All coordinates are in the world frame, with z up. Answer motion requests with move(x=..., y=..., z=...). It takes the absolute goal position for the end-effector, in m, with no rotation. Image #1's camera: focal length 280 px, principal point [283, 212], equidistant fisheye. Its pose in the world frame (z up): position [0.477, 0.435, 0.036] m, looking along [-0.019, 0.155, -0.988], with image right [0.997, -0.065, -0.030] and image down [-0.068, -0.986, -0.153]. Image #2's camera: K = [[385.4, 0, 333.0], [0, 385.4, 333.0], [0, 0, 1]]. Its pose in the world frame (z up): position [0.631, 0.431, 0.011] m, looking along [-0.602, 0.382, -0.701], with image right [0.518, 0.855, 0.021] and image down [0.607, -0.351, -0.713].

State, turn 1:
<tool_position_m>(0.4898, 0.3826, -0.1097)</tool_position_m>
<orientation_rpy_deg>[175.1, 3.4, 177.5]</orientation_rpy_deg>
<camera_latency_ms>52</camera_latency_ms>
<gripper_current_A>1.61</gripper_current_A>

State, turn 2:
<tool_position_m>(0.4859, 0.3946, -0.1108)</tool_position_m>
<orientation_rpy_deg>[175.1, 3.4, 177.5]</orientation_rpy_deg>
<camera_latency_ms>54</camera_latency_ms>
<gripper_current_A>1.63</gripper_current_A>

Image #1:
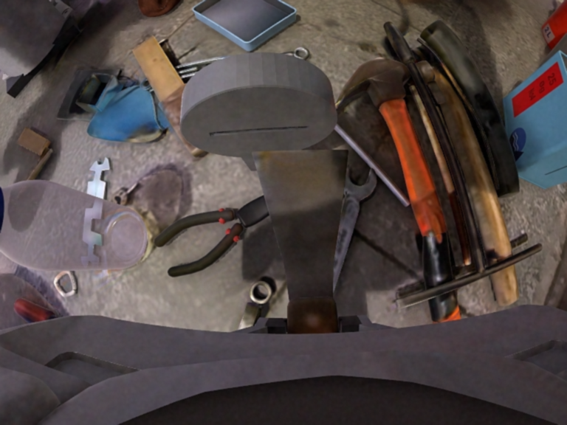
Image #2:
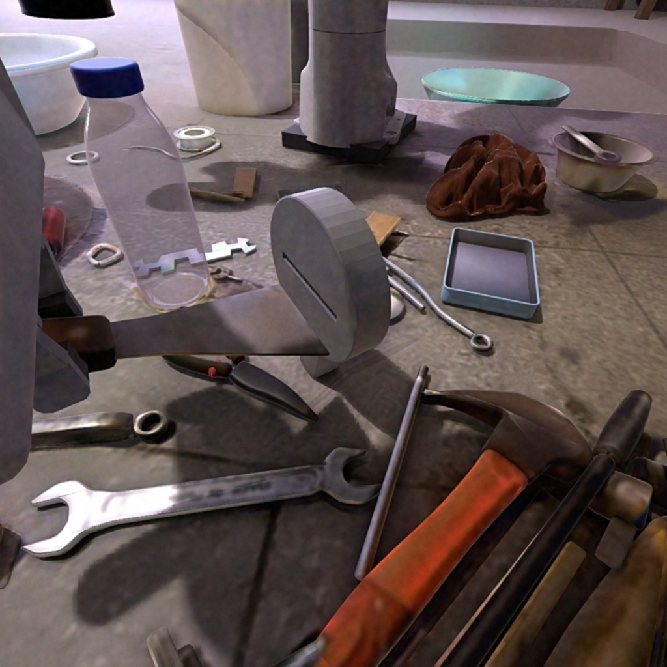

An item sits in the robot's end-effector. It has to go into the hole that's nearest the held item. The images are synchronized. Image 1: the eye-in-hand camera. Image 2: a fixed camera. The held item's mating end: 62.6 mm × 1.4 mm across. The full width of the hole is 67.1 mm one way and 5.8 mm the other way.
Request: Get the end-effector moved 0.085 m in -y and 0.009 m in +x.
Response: move(x=0.4949, y=0.3096, z=-0.1108)
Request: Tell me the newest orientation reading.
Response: [175.1, 3.4, 177.5]
